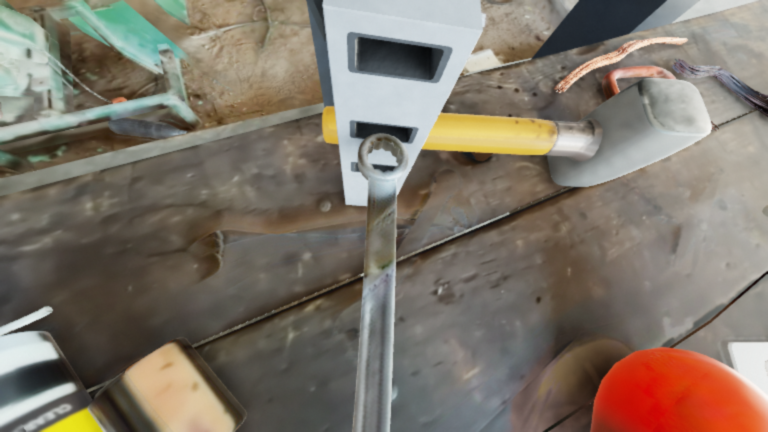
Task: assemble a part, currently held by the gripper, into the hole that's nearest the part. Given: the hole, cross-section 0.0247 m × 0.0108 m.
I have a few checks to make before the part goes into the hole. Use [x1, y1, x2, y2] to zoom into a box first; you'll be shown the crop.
[260, 10, 510, 260]
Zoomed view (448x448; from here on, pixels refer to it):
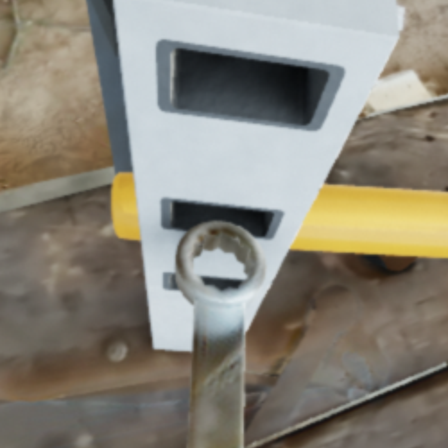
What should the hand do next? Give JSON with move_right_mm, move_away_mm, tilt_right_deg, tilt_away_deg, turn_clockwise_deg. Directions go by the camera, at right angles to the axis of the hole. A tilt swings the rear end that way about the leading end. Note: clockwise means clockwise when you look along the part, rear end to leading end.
{"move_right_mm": -0.1, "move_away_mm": -3.5, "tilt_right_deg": 1, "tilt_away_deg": 1, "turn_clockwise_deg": -1}
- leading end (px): x=220, y=229
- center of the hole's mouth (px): x=220, y=220
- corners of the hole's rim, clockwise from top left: x=170, y=200, x=275, y=212, x=265, y=237, x=170, y=227
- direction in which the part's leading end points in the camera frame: [0.05, -0.96, 0.28]
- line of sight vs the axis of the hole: 56°
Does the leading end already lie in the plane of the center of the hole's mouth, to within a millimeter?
yes
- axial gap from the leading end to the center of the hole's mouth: 0.3 mm
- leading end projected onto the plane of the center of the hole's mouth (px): x=220, y=228
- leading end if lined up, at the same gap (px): x=220, y=221
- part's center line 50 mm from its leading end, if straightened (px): x=211, y=427
